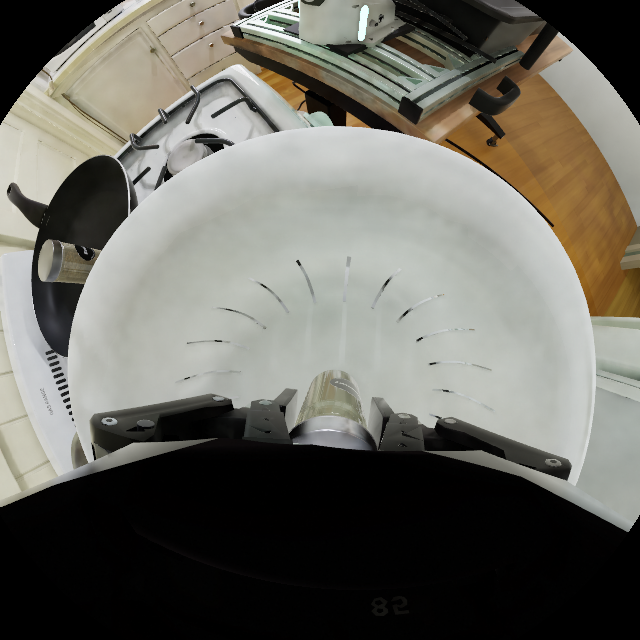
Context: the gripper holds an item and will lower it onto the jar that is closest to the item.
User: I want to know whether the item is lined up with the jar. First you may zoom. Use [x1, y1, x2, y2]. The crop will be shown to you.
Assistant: [260, 380, 410, 530]
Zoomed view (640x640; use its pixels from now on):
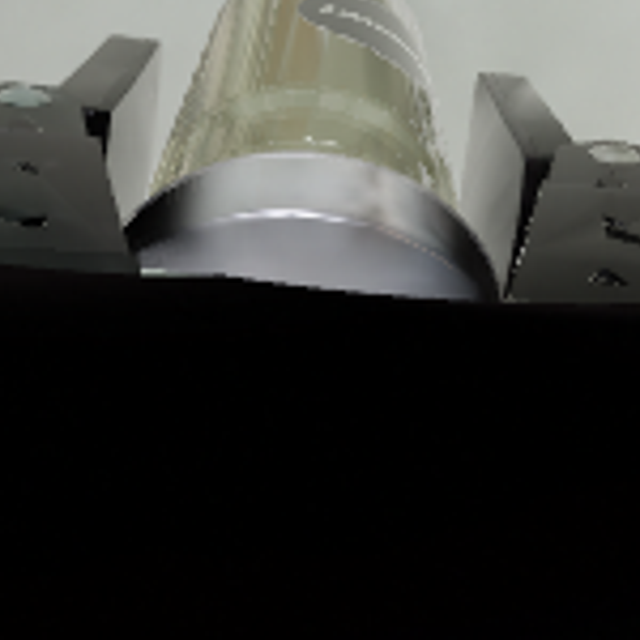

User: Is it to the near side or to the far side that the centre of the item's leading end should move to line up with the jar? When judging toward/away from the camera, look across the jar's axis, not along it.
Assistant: far side

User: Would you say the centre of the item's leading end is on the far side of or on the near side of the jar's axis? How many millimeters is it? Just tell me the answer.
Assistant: 4.5 mm to the near side

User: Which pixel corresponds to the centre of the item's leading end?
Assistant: [295, 328]

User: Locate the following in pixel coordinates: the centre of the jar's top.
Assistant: [297, 277]

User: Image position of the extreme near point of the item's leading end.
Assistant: [311, 148]

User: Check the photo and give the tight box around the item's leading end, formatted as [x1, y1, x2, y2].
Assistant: [91, 148, 501, 476]

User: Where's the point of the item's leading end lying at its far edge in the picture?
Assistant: [281, 477]

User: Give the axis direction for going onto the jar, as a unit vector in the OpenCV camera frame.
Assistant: [0.08, -0.05, 1.00]

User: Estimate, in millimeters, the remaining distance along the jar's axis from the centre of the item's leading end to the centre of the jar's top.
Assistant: 19.1 mm

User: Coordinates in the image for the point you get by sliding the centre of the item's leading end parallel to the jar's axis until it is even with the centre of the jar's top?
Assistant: [302, 247]

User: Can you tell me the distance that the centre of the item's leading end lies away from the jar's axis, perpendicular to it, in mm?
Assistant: 4.5
